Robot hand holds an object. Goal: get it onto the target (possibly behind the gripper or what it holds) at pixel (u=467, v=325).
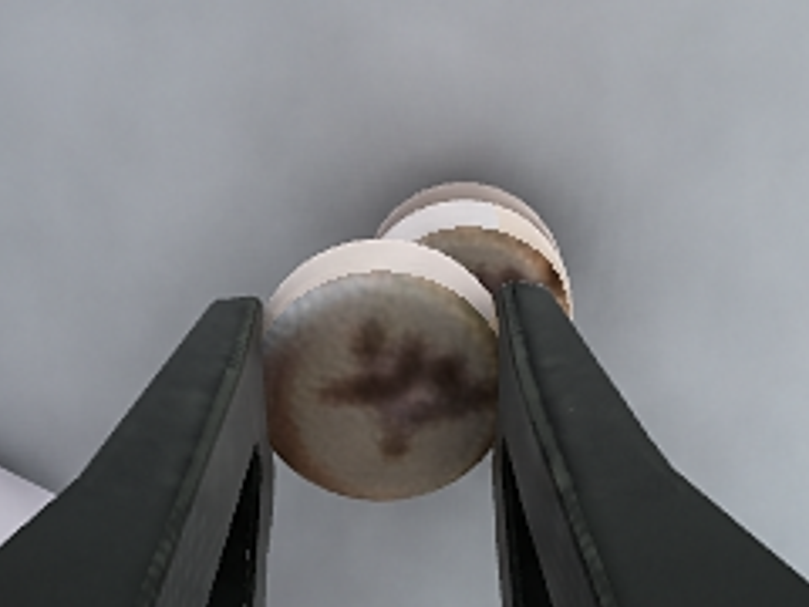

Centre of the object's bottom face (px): (381,352)
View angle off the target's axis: 26 degrees
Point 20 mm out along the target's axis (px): (480,409)
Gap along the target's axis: 15.8 mm
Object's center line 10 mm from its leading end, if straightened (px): (381,399)
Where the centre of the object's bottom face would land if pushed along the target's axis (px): (382,291)
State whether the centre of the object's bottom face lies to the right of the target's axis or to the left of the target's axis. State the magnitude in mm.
9.8 mm left
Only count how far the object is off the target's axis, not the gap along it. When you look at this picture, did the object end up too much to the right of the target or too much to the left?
left
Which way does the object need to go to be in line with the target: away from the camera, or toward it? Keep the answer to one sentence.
It needs to go away from the camera.
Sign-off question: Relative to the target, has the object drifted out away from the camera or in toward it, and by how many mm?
In toward the camera, 5.4 mm
